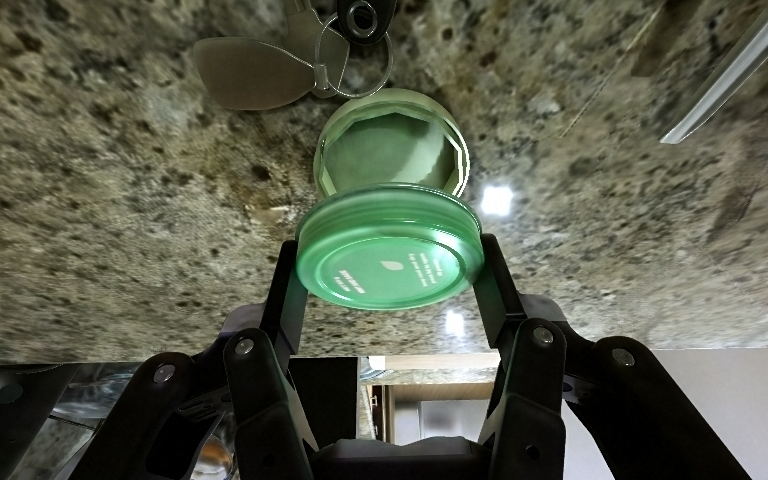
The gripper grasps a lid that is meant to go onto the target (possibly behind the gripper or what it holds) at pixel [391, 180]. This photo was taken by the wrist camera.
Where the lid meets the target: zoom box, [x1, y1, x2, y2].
[220, 80, 550, 410]
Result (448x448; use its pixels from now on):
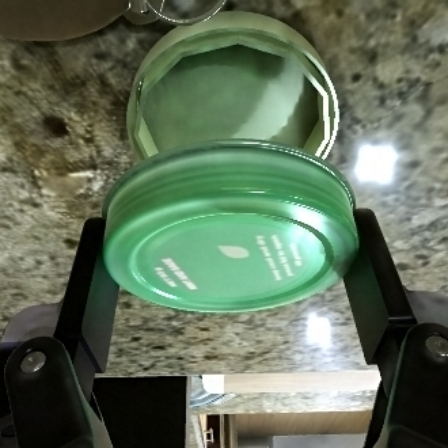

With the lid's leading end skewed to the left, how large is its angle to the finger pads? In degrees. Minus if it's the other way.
0

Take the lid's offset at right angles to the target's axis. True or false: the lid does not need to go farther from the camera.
True

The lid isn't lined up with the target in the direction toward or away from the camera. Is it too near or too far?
Too far

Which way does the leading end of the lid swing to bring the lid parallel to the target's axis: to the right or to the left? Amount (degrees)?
0°

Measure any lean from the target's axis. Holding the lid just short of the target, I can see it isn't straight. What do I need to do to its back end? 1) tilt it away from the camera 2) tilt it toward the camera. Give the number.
2

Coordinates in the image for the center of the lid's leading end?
(228,224)

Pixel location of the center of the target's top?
(233,136)

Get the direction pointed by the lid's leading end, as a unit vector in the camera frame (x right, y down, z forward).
[-0.03, -0.83, 0.56]

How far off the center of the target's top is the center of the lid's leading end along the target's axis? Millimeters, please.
27.7 mm

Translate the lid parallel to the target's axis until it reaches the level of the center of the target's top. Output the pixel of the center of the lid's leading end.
(226,164)
